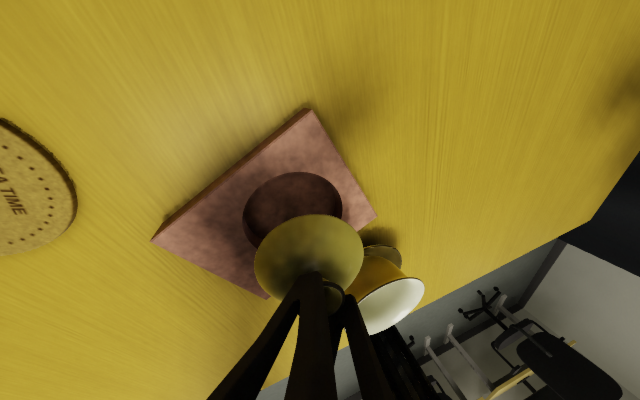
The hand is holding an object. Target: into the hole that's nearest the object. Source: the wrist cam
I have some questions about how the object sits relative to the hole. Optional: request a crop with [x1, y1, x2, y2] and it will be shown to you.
[210, 110, 460, 360]
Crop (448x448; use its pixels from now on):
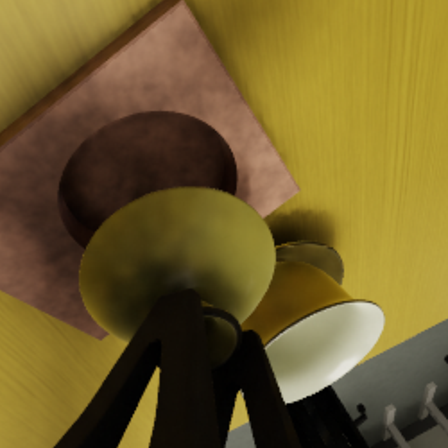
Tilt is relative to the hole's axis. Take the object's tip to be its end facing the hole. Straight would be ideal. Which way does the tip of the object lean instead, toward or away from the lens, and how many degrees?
Away from the lens, 8°
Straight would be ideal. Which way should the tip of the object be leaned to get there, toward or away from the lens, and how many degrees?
Toward the lens, 8°
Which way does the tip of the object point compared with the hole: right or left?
Right
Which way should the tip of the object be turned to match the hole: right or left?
Left
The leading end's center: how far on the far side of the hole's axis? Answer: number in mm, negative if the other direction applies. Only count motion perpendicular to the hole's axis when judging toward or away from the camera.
16.5
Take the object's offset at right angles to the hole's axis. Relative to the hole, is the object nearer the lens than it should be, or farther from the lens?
Farther
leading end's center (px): (182, 273)
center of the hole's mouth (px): (154, 196)
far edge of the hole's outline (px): (176, 256)
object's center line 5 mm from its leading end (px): (184, 282)
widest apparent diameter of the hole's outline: 183 px
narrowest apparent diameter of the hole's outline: 148 px
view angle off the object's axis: 41°
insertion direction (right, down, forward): [-0.30, -0.46, 0.83]
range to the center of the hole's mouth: 15.1 cm
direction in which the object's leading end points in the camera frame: [-0.19, -0.37, 0.91]
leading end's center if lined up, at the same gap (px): (171, 244)
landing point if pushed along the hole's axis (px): (164, 223)
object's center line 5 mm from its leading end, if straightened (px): (185, 282)
